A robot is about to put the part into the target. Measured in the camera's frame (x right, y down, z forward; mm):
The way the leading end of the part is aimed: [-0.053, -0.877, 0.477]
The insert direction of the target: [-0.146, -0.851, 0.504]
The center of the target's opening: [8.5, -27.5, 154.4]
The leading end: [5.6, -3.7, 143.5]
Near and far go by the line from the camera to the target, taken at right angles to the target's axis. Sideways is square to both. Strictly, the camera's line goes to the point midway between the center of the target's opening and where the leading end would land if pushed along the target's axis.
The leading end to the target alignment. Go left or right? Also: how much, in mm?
Right, 7.0 mm
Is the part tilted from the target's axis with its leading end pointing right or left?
Right
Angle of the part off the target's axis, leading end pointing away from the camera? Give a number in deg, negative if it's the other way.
-1
